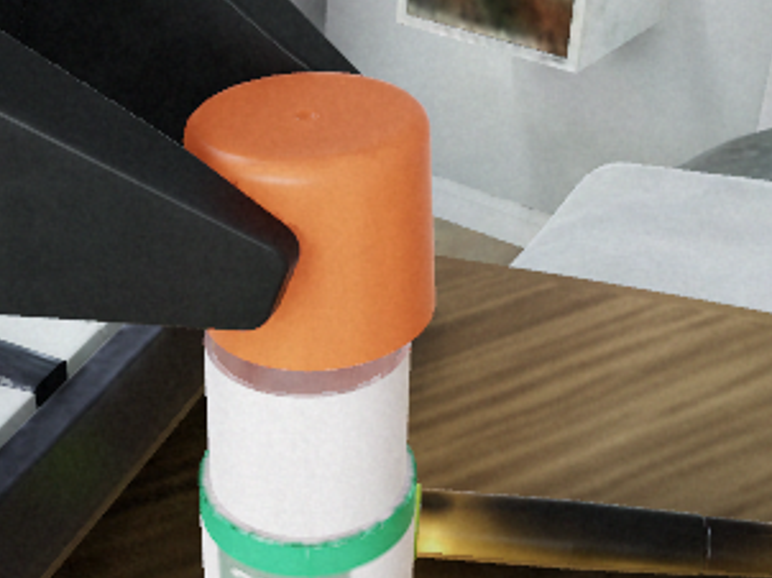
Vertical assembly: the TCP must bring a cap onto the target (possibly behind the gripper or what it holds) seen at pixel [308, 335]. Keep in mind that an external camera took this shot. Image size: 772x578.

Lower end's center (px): x=319, y=305
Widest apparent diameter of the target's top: 206 px
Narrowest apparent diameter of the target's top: 117 px
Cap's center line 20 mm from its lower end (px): x=308, y=142
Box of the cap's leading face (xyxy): [204, 247, 435, 372]
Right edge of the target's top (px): x=411, y=334
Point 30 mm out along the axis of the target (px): x=306, y=86
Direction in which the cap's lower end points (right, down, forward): [0.02, 0.88, 0.48]
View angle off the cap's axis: 58°
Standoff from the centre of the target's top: 2.6 mm
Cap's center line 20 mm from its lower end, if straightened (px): x=319, y=144
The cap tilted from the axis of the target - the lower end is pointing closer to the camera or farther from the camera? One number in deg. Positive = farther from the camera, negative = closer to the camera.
-1
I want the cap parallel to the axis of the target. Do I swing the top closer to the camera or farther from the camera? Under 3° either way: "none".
none
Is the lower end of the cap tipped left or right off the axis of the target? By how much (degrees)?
Right, 3°
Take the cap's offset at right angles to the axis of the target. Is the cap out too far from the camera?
Yes
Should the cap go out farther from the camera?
No
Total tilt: 3°
